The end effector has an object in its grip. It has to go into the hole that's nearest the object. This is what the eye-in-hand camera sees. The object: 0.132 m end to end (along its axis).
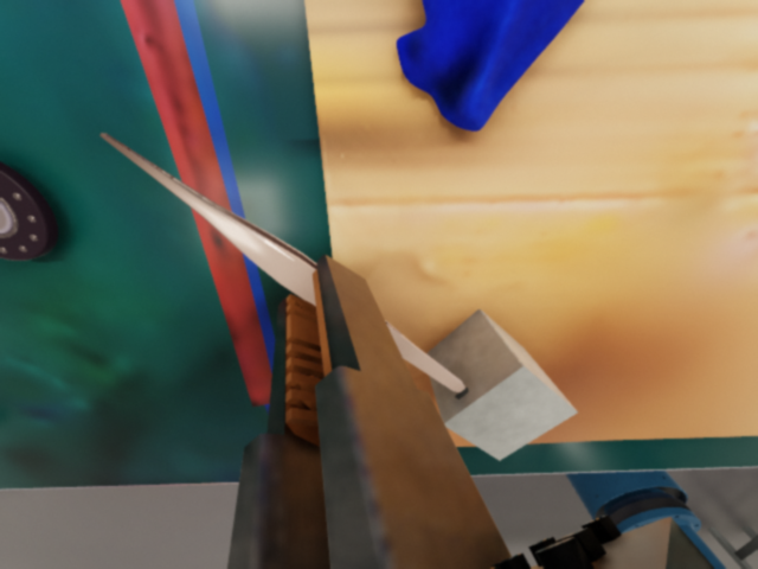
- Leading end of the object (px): (461, 388)
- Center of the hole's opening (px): (461, 394)
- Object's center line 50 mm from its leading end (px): (371, 324)
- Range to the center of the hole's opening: 12.1 cm
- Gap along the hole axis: 1 mm
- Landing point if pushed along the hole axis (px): (463, 390)
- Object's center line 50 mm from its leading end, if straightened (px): (368, 322)
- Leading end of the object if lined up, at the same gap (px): (459, 392)
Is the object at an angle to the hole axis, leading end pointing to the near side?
No
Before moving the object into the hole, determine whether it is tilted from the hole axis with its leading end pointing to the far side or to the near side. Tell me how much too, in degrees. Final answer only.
Far side, 3°
